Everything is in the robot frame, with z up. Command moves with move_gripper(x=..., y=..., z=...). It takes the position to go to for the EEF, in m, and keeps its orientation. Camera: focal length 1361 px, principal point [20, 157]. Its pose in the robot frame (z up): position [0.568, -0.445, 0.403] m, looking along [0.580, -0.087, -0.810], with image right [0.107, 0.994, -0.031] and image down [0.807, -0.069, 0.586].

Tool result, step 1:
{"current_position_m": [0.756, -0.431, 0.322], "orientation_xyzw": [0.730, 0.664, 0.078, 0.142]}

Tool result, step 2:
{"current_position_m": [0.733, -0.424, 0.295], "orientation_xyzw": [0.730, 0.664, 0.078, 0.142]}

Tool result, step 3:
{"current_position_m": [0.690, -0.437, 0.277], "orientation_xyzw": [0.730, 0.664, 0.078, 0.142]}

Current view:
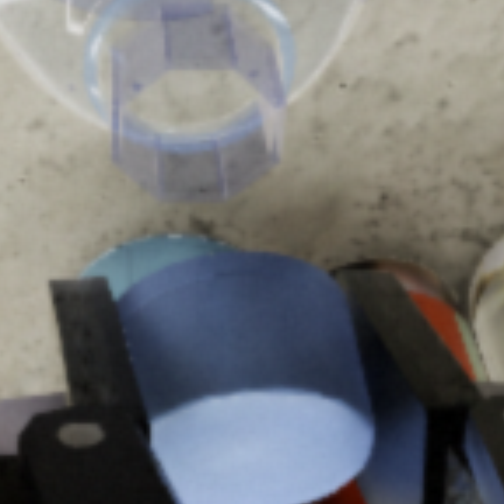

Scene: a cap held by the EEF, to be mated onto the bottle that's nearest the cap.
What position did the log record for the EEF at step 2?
[0.733, -0.424, 0.295]
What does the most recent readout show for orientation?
[0.730, 0.664, 0.078, 0.142]
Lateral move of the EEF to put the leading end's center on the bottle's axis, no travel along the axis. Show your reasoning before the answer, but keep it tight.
Now at [0.690, -0.437, 0.277]
Move by [-0.010, -0.001, 0.000]
x: 0.690 - 0.010 = 0.680
y: -0.437 - 0.001 = -0.438
z: 0.277 + 0.000 = 0.277
=> move_gripper(x=0.680, y=-0.438, z=0.277)
